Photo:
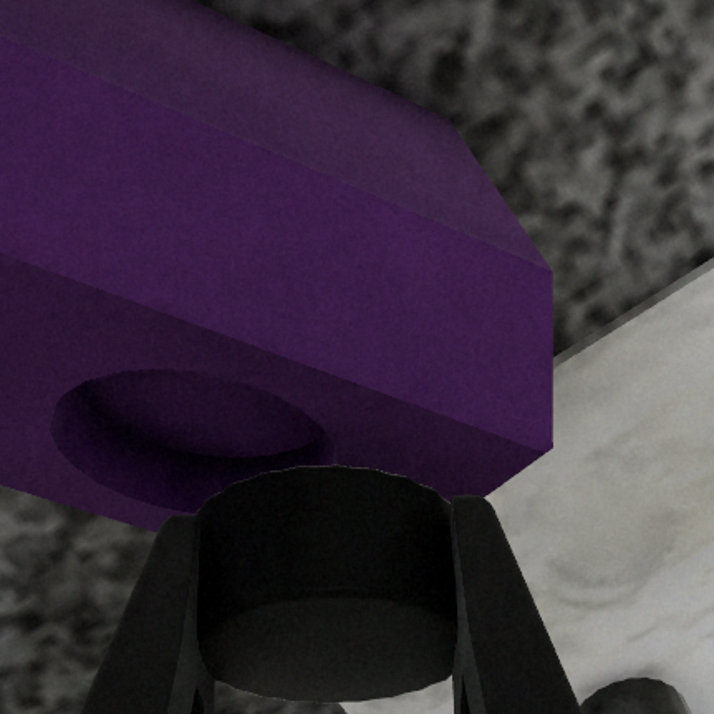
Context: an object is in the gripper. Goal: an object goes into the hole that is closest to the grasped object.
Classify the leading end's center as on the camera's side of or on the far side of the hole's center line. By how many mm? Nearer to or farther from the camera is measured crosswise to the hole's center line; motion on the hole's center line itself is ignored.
Camera's side, 10.1 mm

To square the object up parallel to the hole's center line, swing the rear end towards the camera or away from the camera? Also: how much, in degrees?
Away, 1 degree

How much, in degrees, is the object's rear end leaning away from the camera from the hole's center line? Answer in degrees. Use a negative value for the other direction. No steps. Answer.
-1

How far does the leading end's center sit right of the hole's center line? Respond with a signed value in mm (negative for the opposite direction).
14.8

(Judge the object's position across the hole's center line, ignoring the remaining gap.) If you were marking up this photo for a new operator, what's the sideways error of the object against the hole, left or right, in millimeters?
Right, 14.8 mm

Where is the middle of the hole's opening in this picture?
(194, 448)

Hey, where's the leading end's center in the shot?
(327, 529)

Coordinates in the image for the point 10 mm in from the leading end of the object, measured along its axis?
(329, 625)

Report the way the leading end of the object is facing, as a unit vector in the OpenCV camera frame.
[-0.04, -0.80, 0.60]

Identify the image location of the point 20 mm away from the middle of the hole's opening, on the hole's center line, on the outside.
(162, 620)

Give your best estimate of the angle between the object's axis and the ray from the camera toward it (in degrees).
62 degrees

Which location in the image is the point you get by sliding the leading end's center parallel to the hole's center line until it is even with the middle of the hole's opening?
(339, 420)

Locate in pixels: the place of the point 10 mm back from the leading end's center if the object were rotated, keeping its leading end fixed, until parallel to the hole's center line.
(316, 625)
